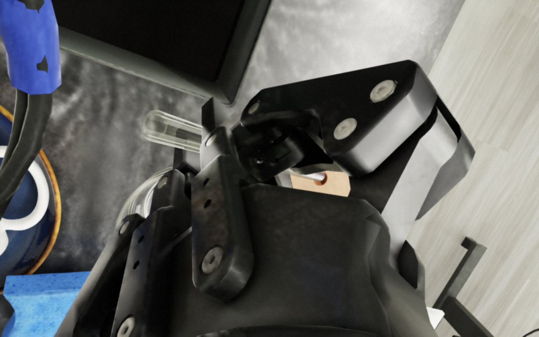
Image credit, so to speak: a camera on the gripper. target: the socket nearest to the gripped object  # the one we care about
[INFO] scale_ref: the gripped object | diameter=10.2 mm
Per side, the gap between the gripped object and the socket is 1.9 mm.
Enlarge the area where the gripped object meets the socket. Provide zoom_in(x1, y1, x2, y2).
zoom_in(280, 130, 380, 230)
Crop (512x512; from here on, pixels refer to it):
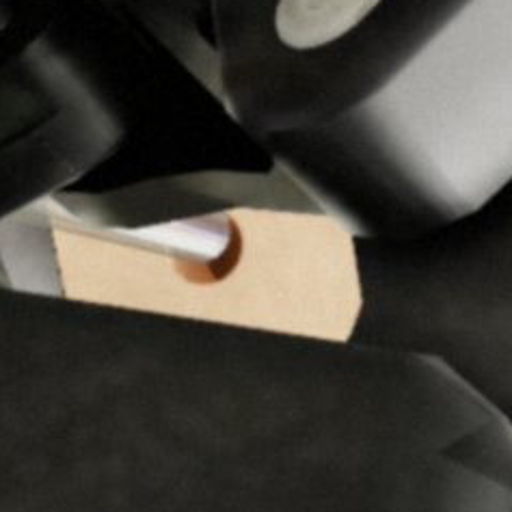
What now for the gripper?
Move the gripped object 0.0065 m left. Then guide it straight in.
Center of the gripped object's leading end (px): [199, 230]
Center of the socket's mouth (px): [202, 244]
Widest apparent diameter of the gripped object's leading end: 64 px
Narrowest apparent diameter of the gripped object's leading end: 62 px
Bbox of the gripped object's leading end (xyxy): [168, 199, 230, 262]
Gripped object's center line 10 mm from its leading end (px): [183, 226]
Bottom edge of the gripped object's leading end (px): [199, 262]
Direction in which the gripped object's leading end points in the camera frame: [0.37, 0.09, 0.93]
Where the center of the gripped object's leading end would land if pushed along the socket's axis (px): [239, 241]
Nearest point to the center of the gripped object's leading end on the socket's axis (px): [159, 233]
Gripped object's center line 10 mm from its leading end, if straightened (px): [183, 226]
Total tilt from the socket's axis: 0.4 degrees
